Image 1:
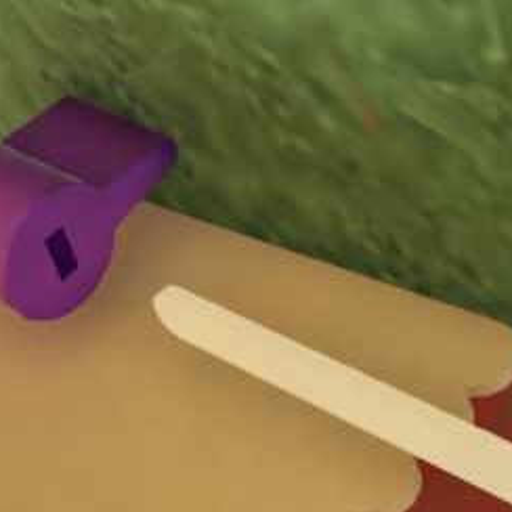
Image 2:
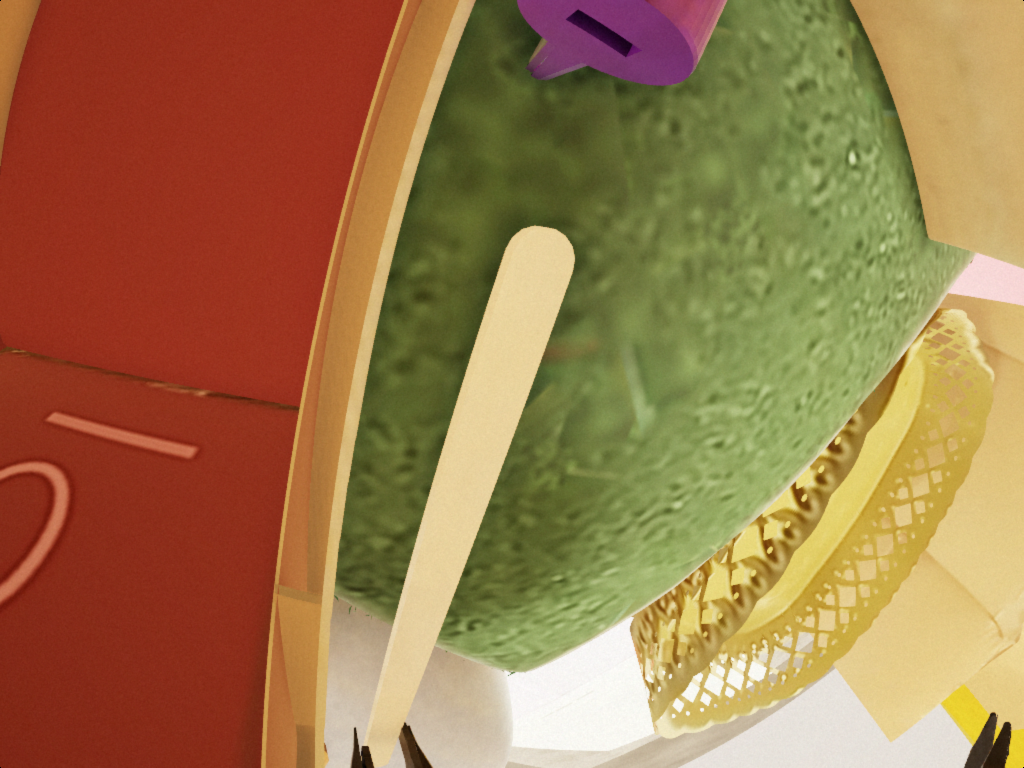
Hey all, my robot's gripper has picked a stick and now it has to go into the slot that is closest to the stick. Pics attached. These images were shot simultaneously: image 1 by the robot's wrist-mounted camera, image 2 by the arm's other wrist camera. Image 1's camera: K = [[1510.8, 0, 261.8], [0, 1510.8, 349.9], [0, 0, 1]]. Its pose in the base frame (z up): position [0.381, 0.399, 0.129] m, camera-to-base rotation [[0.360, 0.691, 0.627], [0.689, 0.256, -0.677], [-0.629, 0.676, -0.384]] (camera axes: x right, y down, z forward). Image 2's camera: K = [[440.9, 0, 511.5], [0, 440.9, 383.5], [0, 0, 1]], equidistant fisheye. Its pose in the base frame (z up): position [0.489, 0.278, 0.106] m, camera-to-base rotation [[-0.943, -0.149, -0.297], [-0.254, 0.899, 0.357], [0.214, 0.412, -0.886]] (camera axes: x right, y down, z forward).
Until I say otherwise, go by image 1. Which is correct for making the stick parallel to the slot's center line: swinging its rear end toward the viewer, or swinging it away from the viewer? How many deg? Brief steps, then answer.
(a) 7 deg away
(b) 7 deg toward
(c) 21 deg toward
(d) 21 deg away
Leading end at (160, 303)
30 mm back along its center line: (361, 400)
If it were straight, that would be at (376, 413)
The difference has a component of 17.1 px toward the viewer
At about 4.98 px/mm, that's 17.1 / 4.98 = 3.4 mm
Its rear end leans asin(3.4 / 30) = 7° that way, so its leading end points away from the viewer
Answer: a
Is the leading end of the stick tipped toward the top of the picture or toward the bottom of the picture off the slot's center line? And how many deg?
down, 1 deg
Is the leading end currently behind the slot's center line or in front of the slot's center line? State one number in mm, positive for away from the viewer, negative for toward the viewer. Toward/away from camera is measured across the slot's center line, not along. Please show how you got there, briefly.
Image 1: leading end at (160, 303), slot at (61, 253)
Image 2: leading end at (550, 228), slot at (603, 34)
Let g be the gap along the axis, d the offset away from image 1's camera, and s the offset downward in image 1
s ≈ -0.1 mm
In image 1 it looks 12.0 mm out along the axis: 0.74 g + 0.67 d = 12.0
In image 2 it looks 3.5 mm across the axis (right is positive): -0.97 d - 0.26 s = 3.5
Solving: g = 19.5 mm, d = -3.6 mm
Answer: -3.6
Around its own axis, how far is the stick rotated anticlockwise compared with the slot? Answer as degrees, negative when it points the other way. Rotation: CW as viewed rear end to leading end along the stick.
-3
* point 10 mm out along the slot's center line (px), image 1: (120, 283)
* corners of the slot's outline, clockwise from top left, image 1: (44, 240), (62, 225), (79, 266), (61, 282)
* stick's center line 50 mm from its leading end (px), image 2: (416, 627)
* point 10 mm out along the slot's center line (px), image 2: (558, 119)
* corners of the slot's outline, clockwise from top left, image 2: (565, 19), (578, 9), (641, 50), (625, 57)
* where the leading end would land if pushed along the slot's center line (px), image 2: (640, 48)
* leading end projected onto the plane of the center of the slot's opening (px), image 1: (43, 243)
